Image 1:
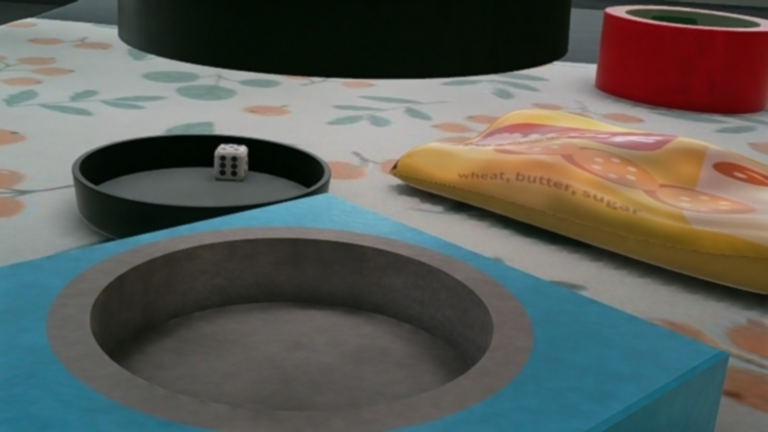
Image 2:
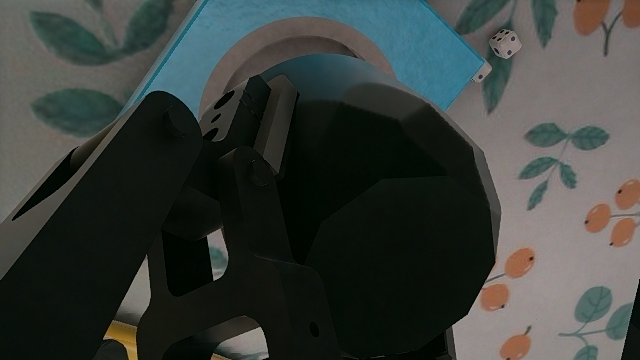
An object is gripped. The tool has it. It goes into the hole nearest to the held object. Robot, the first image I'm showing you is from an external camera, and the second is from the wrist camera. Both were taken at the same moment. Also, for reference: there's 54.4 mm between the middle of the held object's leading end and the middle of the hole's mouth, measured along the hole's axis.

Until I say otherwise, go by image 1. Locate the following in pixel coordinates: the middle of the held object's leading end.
(345, 34)

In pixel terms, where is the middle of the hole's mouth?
(296, 308)

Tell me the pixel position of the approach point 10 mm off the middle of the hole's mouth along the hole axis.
(297, 260)

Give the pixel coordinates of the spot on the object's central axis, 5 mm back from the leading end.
(346, 4)

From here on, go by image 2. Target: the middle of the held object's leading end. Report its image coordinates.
(320, 166)

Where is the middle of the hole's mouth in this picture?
(304, 125)

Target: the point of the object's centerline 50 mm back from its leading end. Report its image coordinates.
(373, 236)

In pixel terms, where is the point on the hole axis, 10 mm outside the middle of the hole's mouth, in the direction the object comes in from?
(310, 132)

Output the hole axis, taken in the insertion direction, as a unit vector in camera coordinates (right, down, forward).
[-0.25, -0.40, 0.88]

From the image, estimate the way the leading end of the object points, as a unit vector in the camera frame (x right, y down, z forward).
[-0.28, -0.39, 0.88]

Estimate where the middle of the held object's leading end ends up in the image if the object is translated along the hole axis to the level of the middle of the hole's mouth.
(288, 119)

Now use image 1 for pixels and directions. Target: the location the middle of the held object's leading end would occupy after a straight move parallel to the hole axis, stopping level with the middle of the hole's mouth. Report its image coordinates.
(330, 318)

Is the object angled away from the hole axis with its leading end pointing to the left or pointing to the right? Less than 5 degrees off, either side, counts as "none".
none

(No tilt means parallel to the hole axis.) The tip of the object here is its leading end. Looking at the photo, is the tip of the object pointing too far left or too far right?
It's pointing too far right.

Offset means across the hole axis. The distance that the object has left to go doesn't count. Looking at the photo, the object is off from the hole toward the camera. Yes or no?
Yes

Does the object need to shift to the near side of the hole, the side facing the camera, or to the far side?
far

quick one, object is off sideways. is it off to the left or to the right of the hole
to the right

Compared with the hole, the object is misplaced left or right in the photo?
Right

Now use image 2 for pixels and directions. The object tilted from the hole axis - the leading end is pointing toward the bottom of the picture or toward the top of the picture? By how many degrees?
down, 0.5 degrees

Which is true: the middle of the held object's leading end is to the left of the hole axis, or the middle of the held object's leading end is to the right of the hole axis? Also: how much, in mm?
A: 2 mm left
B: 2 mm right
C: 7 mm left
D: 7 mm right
C

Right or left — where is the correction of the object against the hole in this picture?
Right

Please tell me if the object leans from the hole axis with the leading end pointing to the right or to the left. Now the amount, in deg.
left, 1.5 degrees
